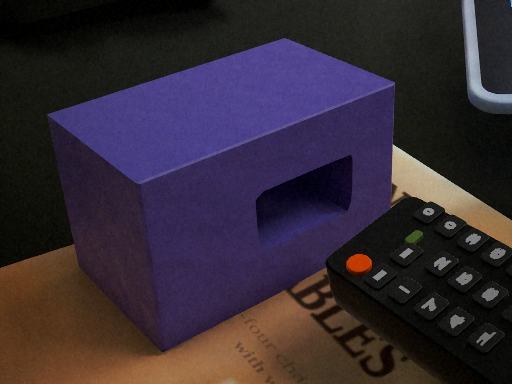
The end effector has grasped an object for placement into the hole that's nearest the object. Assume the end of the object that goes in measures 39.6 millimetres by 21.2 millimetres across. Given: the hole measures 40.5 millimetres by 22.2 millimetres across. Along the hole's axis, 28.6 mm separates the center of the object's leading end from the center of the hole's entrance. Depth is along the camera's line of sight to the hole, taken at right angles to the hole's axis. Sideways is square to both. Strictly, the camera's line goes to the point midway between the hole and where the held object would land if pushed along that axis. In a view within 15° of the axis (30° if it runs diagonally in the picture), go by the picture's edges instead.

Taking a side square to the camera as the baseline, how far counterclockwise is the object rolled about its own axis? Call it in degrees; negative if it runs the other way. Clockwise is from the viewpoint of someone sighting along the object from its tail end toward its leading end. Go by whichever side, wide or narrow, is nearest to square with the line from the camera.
-33

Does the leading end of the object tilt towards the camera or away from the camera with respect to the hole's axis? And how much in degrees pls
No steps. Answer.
4° towards

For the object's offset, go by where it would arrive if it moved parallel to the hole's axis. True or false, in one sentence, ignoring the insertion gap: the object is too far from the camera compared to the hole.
True, it is too far from the camera.

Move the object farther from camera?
No

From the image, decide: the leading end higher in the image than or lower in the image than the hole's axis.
Lower

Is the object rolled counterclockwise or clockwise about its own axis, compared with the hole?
Counterclockwise

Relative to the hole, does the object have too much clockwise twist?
No.

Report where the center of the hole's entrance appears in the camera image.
(306, 202)

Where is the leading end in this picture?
(368, 246)

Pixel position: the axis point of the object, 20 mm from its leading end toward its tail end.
(418, 277)

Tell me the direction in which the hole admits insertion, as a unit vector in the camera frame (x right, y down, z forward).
[-0.59, -0.38, 0.71]

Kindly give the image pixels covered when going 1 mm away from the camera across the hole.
2.0

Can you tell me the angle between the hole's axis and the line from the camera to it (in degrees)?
48

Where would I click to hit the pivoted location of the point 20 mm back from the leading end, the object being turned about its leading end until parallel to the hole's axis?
(416, 275)

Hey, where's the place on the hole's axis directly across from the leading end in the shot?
(366, 239)

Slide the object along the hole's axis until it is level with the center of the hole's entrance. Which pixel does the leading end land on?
(309, 209)
